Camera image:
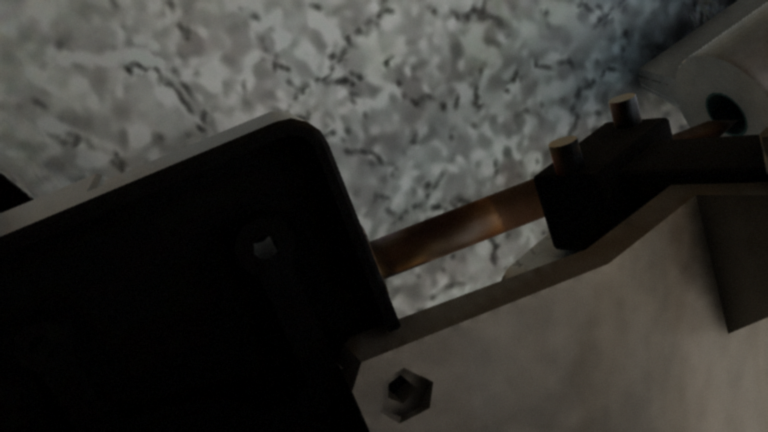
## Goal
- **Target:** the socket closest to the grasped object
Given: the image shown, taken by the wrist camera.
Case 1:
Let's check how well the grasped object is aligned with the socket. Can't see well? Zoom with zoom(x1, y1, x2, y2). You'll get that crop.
zoom(648, 70, 768, 190)
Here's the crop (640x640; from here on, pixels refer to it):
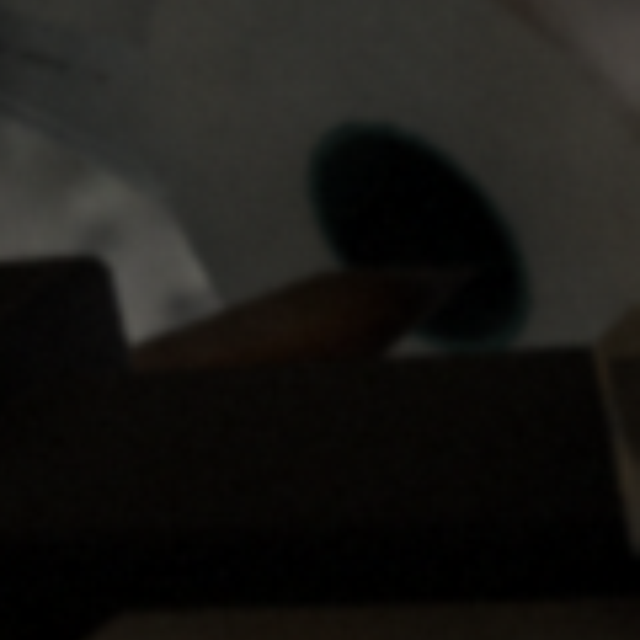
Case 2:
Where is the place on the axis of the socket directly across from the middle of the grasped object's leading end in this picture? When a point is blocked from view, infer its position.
(394, 254)
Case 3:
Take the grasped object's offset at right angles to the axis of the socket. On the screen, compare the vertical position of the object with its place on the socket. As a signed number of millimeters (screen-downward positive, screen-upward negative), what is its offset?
+2.8 mm
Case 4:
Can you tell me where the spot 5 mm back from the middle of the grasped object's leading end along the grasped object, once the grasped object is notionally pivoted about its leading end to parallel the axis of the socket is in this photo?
(399, 328)
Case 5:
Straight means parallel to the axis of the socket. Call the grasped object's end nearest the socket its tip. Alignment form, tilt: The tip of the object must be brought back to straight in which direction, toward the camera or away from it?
The tip must be brought back 2° away from the camera.
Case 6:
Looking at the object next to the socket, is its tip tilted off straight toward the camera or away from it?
Its tip is tilted off toward the camera.
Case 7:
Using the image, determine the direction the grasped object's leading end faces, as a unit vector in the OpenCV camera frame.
[0.93, -0.36, 0.04]
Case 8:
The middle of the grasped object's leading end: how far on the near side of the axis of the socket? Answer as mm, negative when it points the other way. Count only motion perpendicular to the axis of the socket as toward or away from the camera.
+4.6
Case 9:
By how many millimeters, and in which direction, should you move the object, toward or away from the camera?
4.6 mm away from the camera
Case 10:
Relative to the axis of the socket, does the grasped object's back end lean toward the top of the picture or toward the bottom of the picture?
Up
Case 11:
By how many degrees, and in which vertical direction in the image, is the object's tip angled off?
14° down
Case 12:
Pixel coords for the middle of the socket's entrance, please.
(416, 239)
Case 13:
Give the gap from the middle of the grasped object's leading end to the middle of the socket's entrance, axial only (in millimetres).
1.3 mm
